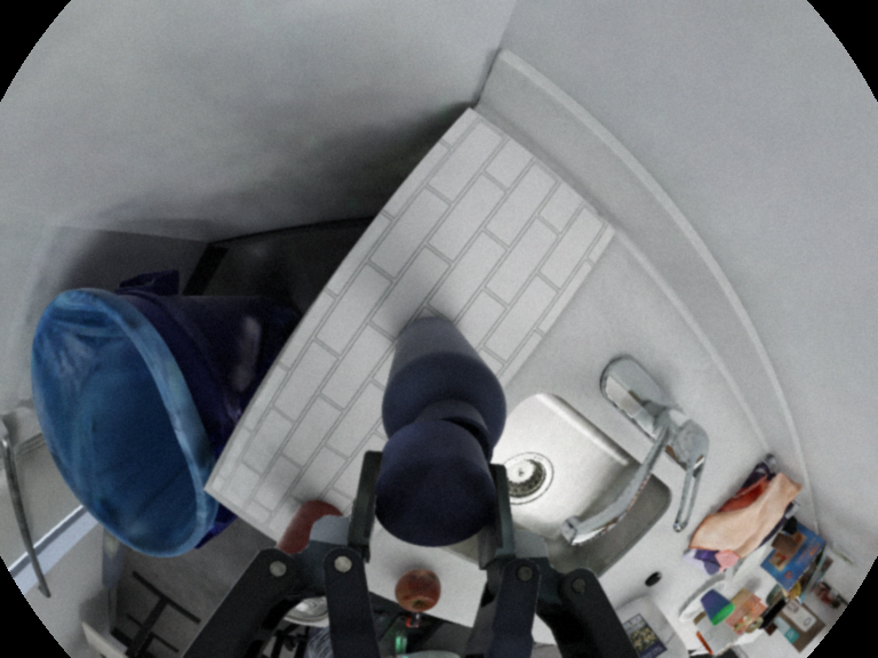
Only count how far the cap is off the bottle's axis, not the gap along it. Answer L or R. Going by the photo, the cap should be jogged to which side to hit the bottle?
R

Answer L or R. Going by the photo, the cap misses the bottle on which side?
L

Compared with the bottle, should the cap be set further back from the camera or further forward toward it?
Further back

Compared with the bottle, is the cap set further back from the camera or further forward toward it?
Further forward

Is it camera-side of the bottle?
Yes.
